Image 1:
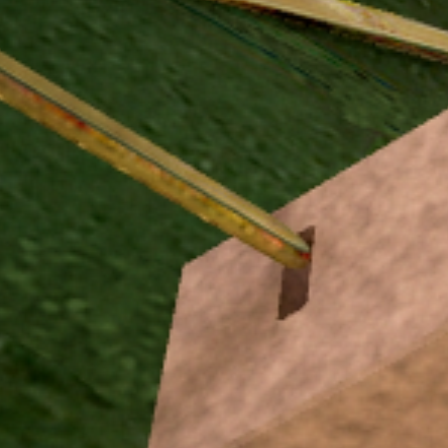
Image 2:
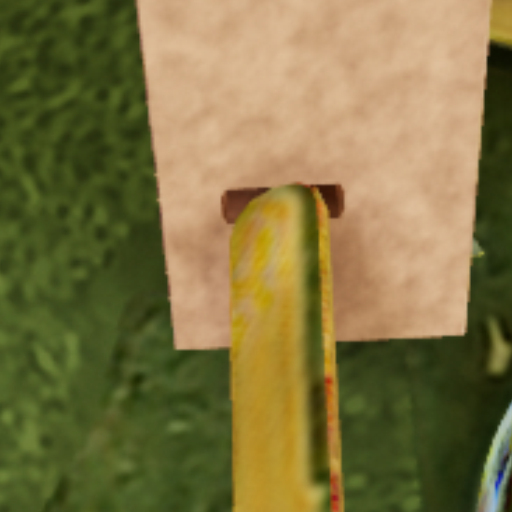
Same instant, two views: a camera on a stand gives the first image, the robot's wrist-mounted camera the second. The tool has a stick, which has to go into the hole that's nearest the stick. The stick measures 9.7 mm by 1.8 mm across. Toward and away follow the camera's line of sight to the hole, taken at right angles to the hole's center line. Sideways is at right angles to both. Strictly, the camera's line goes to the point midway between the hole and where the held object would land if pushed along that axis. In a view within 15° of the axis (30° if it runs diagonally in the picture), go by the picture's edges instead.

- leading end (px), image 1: (307, 258)
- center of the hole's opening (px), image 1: (296, 271)
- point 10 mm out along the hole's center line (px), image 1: (219, 203)
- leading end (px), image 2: (276, 191)
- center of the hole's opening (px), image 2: (283, 203)
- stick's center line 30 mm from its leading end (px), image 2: (286, 465)
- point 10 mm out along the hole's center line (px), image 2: (287, 269)
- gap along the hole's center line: 0.3 mm
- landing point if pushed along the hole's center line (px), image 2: (276, 189)
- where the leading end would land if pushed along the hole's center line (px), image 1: (309, 260)
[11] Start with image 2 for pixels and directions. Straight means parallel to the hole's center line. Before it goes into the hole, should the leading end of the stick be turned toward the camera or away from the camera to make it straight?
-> away
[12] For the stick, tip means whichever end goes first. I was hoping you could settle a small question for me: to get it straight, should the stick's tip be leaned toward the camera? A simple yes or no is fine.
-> No
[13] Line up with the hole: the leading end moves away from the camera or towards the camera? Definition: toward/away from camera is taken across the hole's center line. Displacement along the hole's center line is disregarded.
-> away
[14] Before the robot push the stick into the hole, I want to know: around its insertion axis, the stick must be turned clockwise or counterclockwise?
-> Clockwise
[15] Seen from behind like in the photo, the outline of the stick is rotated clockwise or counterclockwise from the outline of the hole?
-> counterclockwise
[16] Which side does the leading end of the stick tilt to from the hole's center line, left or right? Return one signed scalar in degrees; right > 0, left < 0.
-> 1
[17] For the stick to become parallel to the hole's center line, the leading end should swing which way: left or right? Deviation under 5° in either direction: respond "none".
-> none
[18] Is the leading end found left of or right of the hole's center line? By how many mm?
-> left, 0.5 mm
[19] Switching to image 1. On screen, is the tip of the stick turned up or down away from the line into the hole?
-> up
